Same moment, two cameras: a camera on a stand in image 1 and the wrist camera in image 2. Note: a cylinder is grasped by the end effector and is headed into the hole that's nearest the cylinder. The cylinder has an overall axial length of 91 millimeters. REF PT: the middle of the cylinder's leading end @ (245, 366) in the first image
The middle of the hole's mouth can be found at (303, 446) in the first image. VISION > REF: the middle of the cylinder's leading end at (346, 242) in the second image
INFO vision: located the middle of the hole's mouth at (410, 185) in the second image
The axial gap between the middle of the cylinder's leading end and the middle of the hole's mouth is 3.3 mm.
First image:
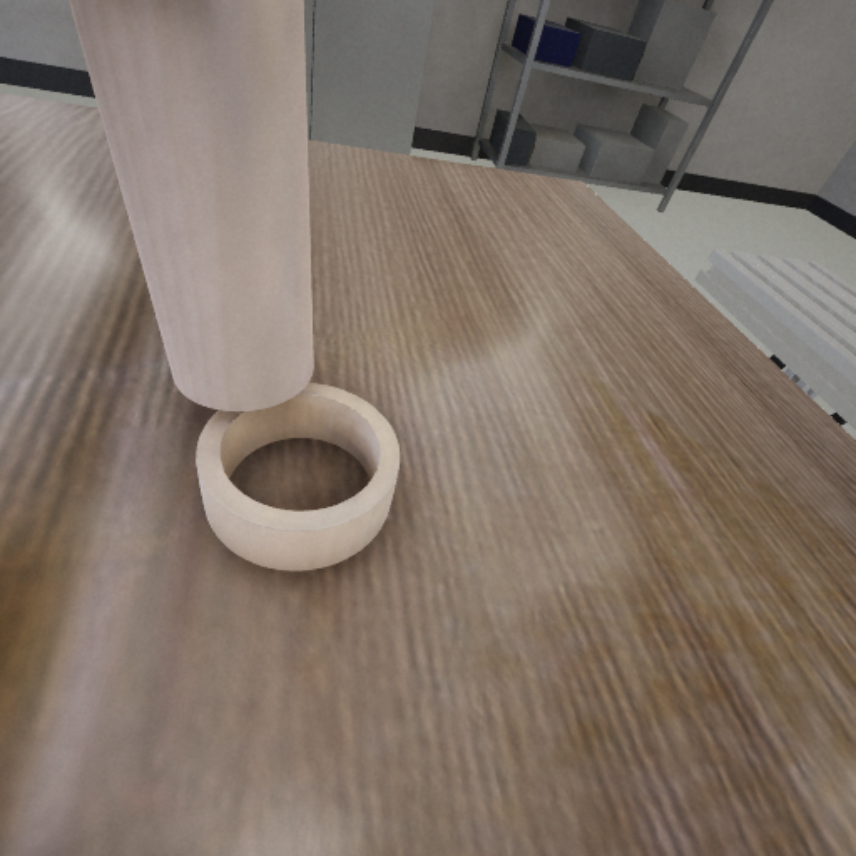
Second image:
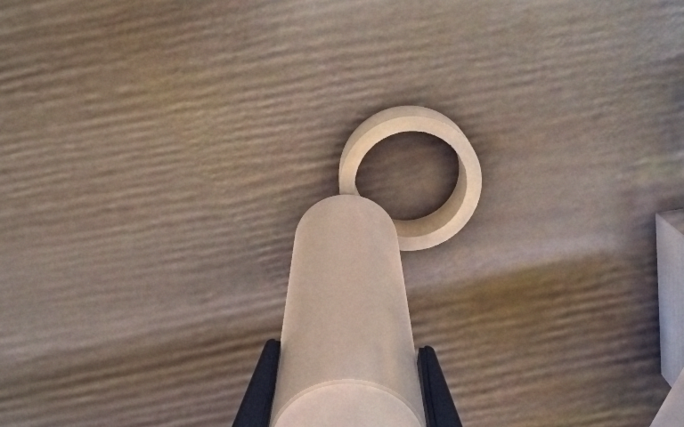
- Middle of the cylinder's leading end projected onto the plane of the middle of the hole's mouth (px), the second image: (345, 238)
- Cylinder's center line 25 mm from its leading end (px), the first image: (230, 264)
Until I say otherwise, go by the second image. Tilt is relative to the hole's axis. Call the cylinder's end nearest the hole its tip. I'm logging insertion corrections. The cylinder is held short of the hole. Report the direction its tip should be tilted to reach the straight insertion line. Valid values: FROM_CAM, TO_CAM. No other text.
FROM_CAM
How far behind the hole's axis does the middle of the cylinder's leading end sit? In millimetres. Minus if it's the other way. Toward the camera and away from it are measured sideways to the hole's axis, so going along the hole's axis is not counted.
13.4
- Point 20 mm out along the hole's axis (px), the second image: (417, 207)
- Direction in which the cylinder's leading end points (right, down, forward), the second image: [0.00, -0.39, 0.92]
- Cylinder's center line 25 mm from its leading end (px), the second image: (346, 281)
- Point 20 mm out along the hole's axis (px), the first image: (305, 372)
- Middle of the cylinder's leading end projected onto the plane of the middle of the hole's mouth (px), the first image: (246, 377)
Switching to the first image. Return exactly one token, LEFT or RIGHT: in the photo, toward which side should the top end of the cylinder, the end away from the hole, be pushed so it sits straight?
RIGHT
